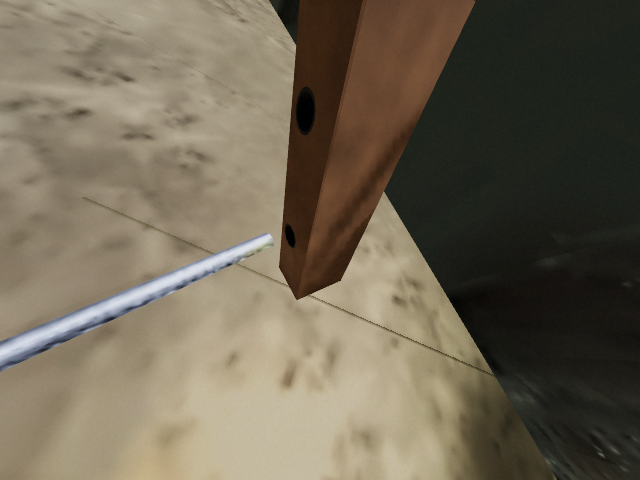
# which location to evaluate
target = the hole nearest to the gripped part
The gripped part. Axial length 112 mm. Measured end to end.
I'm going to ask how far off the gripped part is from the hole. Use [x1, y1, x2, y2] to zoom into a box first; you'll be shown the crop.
[180, 170, 340, 330]
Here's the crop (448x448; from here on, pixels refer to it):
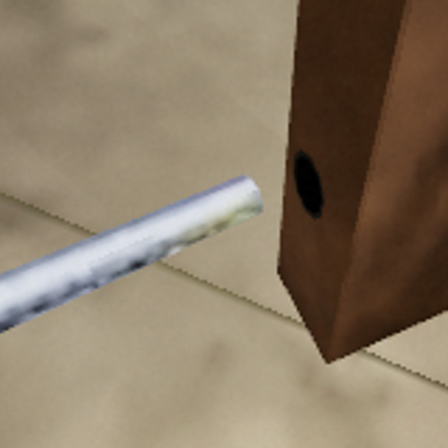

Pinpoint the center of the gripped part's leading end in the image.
[253, 193]

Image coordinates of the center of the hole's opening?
[307, 185]

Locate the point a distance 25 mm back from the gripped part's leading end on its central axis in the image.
[65, 275]

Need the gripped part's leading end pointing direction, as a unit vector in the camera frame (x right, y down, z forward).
[0.76, -0.39, 0.52]

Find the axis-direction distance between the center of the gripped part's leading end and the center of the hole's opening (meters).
0.0088 m

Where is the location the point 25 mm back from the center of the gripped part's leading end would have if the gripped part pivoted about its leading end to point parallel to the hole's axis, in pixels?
[52, 242]

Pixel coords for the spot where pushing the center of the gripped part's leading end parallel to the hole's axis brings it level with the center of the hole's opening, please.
[309, 179]

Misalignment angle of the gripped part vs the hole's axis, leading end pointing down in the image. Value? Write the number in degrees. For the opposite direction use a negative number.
-10

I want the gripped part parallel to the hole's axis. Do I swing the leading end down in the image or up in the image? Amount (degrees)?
down, 10°
